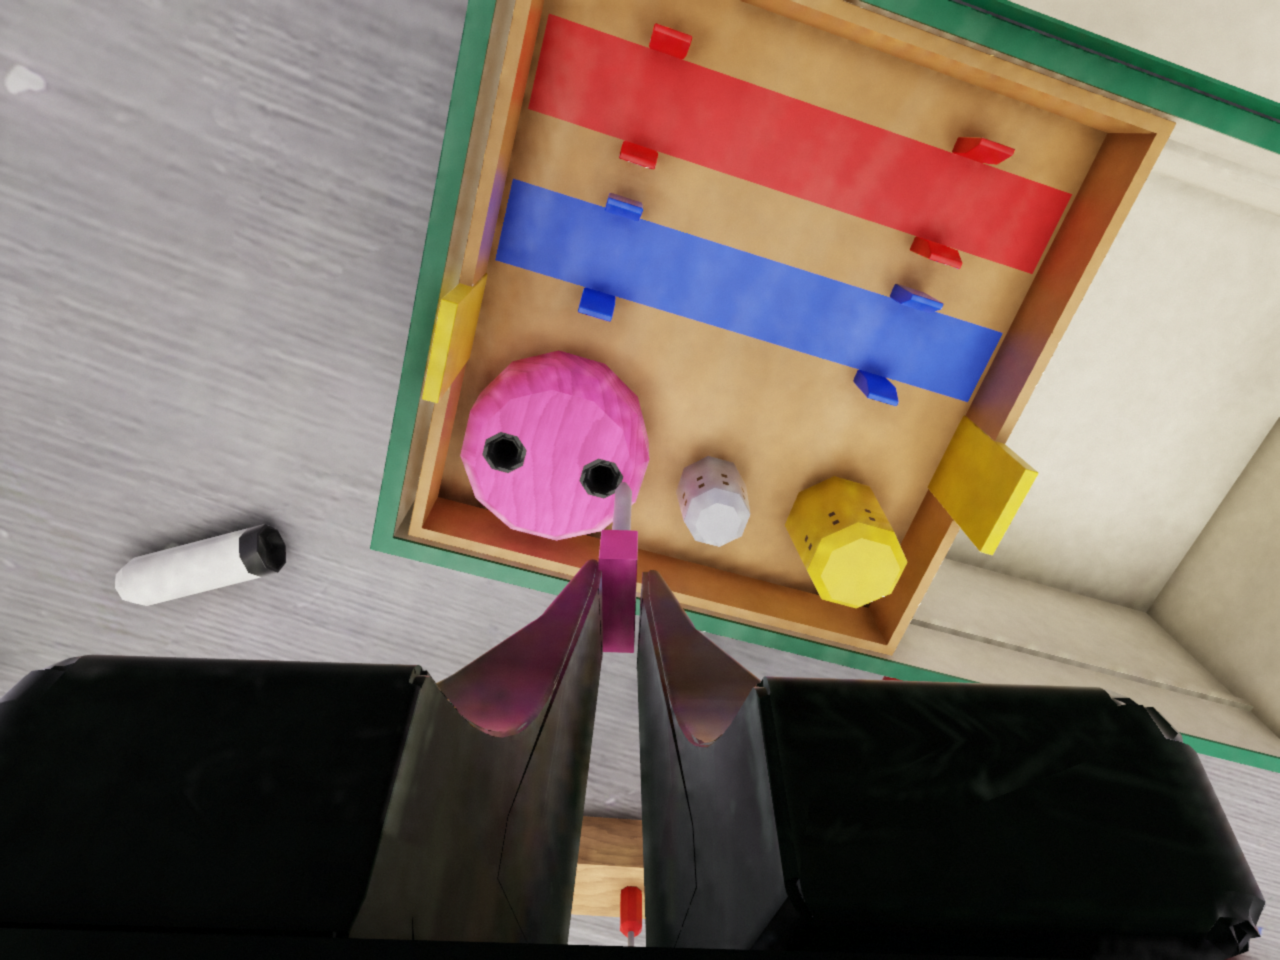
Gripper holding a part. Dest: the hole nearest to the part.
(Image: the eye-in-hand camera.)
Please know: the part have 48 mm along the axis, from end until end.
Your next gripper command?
Tilt the part's tail end 4° closer to the camera, pivoting on its leading end. Move the part 5.5 mm left. Then guide it straight in.
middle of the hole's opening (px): (601, 478)
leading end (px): (624, 484)
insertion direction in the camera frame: [-0.01, -0.42, 0.91]
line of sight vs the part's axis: 29°
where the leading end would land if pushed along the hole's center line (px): (624, 481)
